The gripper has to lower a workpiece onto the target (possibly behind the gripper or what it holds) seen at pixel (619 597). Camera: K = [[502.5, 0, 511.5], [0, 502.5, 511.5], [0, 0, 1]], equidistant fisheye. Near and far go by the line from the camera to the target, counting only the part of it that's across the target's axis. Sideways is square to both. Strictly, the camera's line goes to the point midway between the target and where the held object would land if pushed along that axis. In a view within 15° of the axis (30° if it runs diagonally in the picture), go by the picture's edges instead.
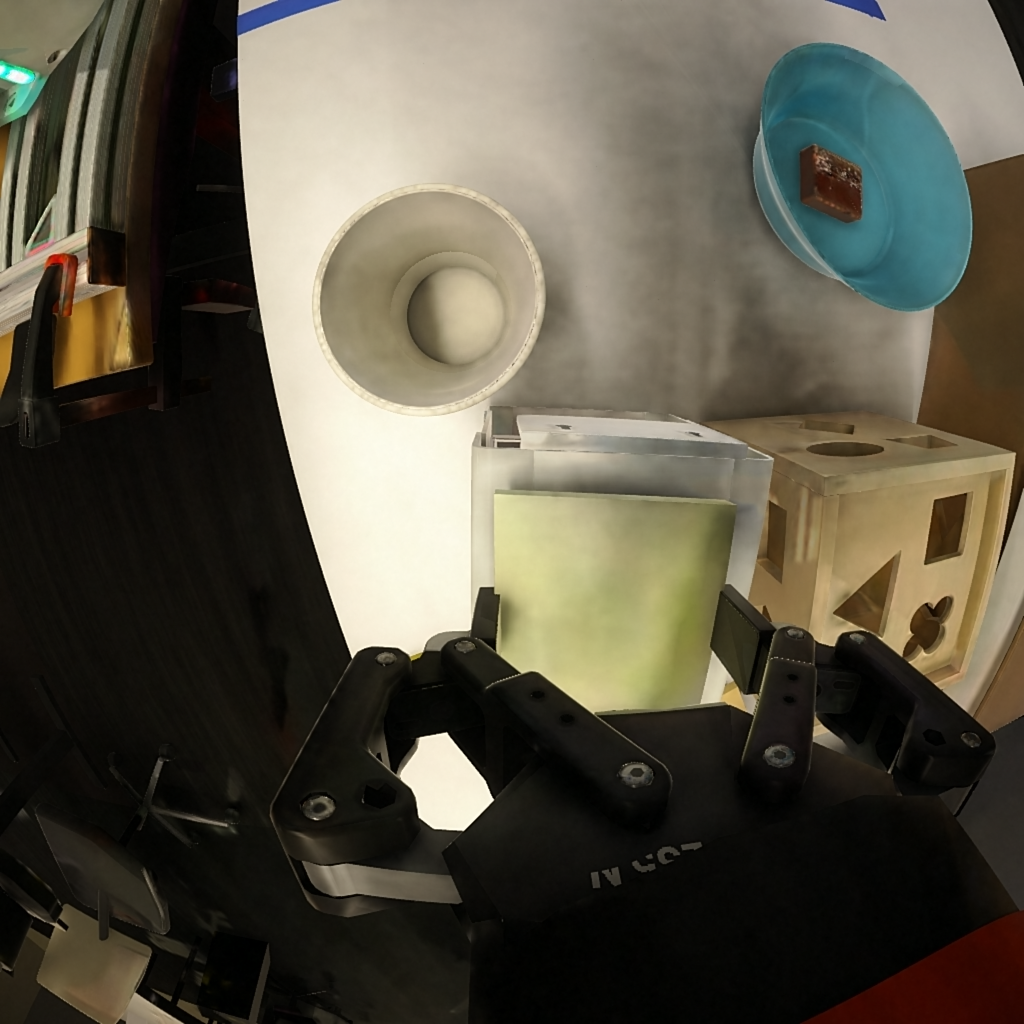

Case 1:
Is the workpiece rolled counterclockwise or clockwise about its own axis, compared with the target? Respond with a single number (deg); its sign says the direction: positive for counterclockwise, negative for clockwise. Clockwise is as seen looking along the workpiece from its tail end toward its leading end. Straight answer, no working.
1

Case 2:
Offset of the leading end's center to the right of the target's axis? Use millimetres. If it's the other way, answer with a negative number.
-5

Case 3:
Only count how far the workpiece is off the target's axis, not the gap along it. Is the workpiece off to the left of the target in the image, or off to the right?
It's off to the left.

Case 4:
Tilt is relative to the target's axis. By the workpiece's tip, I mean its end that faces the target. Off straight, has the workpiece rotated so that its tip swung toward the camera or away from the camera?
Away from the camera

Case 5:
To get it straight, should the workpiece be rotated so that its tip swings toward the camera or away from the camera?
Toward the camera

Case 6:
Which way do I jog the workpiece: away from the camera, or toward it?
away

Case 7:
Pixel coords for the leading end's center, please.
(606, 606)

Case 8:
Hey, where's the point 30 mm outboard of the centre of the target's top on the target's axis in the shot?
(638, 640)

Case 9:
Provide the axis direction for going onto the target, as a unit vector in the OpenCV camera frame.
[-0.02, -0.31, 0.95]

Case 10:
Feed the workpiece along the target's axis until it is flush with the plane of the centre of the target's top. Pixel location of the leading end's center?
(598, 586)

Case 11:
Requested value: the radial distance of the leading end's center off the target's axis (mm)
9 mm
